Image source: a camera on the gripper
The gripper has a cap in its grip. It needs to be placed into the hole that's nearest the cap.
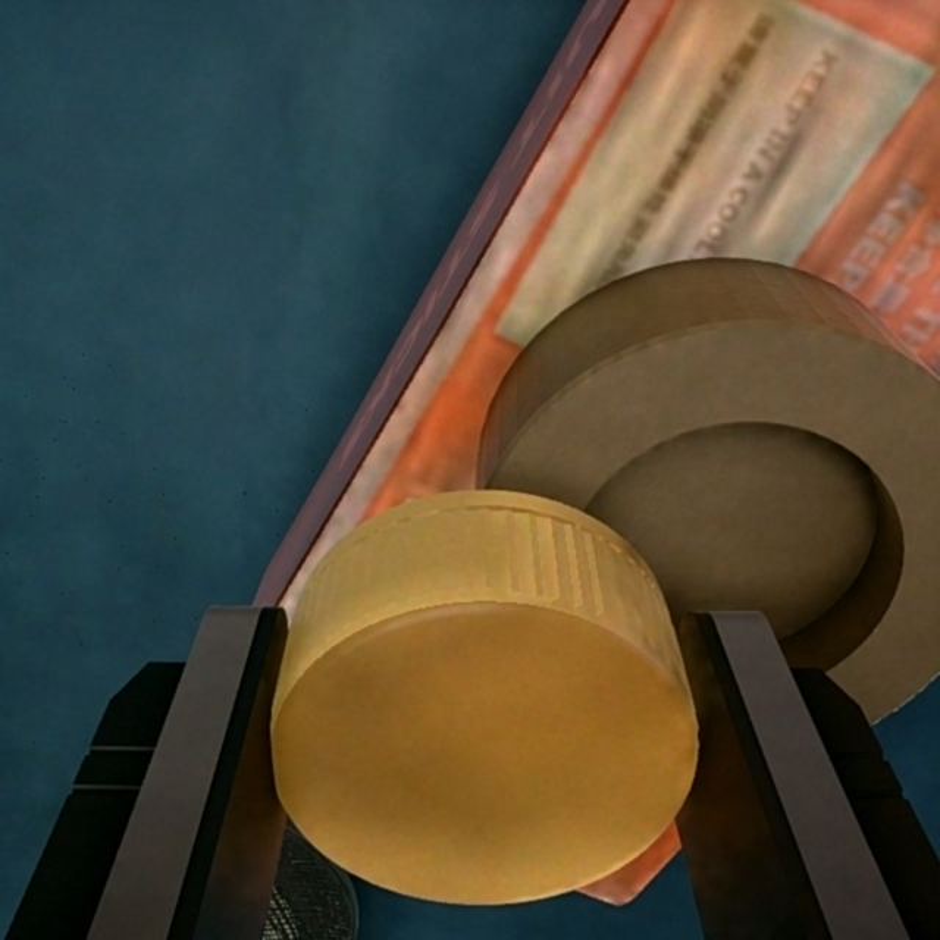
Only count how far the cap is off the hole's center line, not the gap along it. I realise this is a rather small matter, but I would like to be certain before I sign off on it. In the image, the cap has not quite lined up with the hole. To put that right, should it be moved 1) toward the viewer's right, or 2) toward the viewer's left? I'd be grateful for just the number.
1

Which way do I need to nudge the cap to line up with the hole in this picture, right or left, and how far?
Right, 30 mm

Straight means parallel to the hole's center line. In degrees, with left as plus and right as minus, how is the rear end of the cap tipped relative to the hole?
-2°

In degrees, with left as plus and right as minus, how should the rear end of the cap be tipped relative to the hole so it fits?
+2°

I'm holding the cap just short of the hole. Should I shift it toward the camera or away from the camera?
I should shift it away from the camera.

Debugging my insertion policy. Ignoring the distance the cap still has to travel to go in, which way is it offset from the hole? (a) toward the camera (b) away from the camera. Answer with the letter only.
a

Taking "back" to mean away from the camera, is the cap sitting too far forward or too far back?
too far forward

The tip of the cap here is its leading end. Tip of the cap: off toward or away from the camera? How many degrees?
Toward, 3°

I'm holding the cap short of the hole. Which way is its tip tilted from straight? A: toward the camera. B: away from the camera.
A

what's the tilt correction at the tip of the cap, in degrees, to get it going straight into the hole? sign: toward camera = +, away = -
-3°
